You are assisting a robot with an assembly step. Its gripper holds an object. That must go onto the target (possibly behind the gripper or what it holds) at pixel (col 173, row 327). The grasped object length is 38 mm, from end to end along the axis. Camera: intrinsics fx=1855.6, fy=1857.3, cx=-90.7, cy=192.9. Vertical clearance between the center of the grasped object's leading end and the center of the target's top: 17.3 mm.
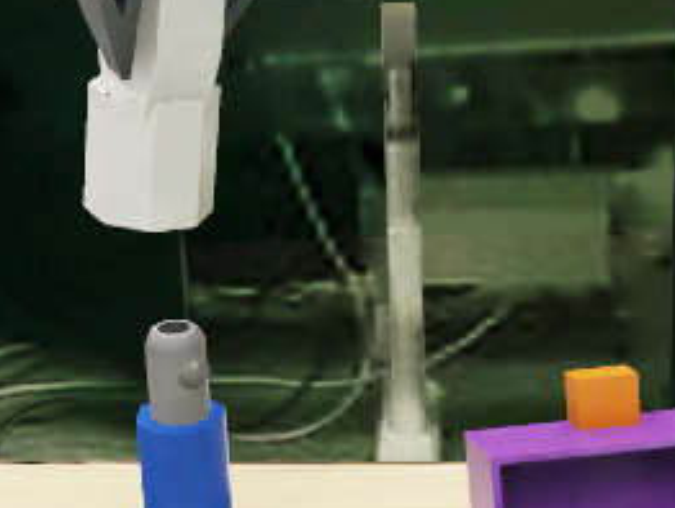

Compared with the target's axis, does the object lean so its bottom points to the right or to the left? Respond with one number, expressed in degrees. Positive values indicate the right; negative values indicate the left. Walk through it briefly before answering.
Bottom at (147, 210)
20 mm back along its center line: (155, 68)
If it were straight, that would be at (135, 68)
The difference has a component of 19.4 px to the right
At about 7.65 px/mm, that's 19.4 / 7.65 = 2.5 mm
Its top leans asin(2.5 / 20) = 7° that way, so its bottom points to the left
So: -7

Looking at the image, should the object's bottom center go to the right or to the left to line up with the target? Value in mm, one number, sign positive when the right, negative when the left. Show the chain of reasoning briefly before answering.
Bottom at (147, 210), target at (173, 327)
Gap along the axis ≈ 17.3 mm
Pushed straight on, it lands at (157, 327)
Its miss has a component of 15.9 px to the left
Scale that way ≈ 7.3 px/mm
Offset = 15.9 / 7.3 = 2.2 mm
So: 2.2

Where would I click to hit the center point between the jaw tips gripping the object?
(154, 71)

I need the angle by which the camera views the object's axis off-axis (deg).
70°

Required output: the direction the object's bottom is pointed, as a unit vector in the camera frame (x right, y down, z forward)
[-0.01, 0.94, 0.34]

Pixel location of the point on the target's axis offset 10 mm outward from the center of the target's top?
(168, 260)
